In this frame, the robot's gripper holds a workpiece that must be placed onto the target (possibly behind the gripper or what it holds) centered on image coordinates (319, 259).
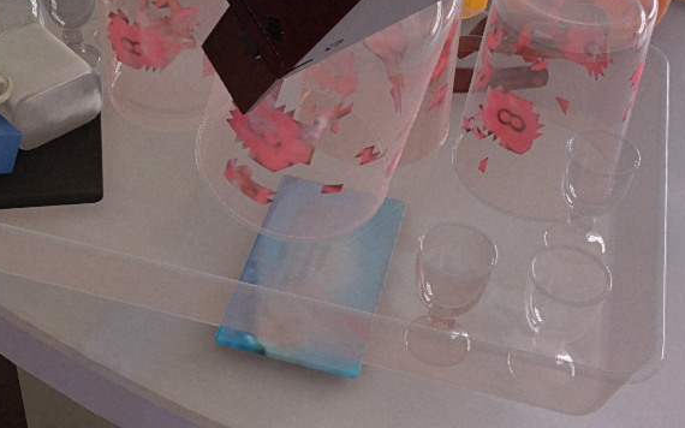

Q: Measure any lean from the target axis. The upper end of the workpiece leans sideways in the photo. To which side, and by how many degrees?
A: Right, 10°

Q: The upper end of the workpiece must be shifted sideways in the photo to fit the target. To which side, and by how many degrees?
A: Left, 10°

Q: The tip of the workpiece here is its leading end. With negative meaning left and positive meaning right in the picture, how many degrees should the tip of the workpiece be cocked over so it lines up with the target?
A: 10°

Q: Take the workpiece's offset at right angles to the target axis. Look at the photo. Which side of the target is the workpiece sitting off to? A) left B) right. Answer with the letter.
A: A

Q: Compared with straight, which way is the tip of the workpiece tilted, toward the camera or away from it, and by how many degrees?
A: Away from the camera, 11°

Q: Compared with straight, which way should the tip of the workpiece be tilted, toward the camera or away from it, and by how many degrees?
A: Toward the camera, 11°

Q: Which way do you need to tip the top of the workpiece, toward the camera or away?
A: away

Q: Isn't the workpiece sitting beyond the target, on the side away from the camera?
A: No
